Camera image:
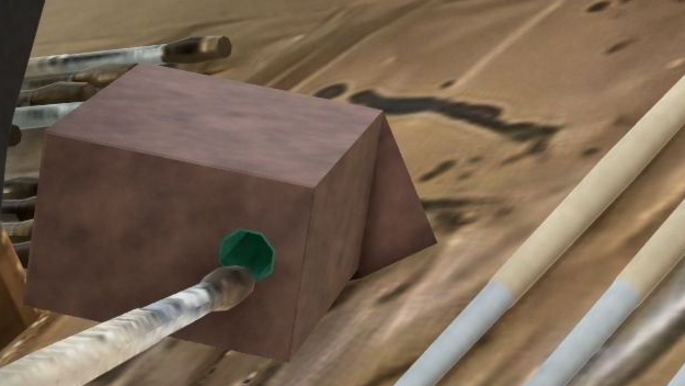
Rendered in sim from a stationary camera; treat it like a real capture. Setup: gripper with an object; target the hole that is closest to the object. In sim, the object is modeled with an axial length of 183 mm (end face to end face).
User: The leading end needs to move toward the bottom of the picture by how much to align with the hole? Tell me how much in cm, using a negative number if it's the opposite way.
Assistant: -0.05
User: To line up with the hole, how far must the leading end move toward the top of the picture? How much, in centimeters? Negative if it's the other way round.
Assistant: 0.05
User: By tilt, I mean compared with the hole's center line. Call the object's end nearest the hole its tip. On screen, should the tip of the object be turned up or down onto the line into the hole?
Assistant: up
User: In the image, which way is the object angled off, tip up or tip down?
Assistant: Tip down
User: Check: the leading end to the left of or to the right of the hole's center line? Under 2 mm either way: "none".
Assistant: none
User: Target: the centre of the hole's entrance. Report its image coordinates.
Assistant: (246, 256)
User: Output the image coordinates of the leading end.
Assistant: (239, 281)
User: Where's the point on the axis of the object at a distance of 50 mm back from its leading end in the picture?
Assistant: (127, 336)
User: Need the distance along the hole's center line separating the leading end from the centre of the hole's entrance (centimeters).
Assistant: 0.99 cm
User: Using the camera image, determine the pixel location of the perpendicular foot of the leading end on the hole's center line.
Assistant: (228, 276)
